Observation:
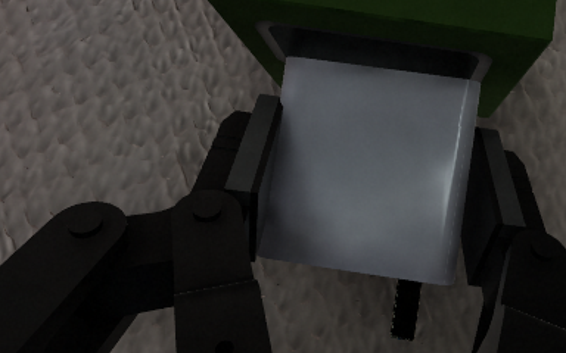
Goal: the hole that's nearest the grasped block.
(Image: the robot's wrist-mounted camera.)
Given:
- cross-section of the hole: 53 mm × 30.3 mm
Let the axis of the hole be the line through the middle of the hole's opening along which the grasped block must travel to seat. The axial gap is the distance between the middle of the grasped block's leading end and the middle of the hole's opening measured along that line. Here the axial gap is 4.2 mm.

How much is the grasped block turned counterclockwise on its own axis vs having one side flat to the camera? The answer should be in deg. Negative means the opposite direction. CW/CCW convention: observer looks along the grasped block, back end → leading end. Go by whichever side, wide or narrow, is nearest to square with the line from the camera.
+6
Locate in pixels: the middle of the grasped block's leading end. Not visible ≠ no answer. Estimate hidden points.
(385, 76)
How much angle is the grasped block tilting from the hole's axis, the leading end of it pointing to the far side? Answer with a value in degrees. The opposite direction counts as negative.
-8
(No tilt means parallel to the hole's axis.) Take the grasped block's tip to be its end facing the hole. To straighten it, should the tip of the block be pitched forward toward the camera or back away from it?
The tip should be pitched back away from the camera.
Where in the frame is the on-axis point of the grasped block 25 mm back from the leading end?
(372, 169)
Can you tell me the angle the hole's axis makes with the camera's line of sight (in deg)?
72°
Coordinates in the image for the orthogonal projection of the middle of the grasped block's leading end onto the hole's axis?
(372, 74)
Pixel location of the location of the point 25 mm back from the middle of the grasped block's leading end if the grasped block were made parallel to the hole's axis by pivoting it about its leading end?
(370, 168)
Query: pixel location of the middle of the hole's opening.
(375, 59)
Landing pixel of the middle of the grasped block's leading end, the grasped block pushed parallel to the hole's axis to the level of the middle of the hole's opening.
(388, 62)
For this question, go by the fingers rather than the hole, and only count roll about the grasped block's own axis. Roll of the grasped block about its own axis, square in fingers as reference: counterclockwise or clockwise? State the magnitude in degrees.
Counterclockwise, 11°
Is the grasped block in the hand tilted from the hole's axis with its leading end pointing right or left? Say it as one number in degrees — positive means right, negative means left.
-1
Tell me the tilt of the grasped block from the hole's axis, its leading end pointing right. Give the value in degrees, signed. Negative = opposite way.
-1
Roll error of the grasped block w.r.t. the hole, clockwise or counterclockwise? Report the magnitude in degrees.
Counterclockwise, 2°
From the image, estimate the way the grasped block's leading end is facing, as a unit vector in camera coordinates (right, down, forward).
[0.14, -0.99, 0.05]
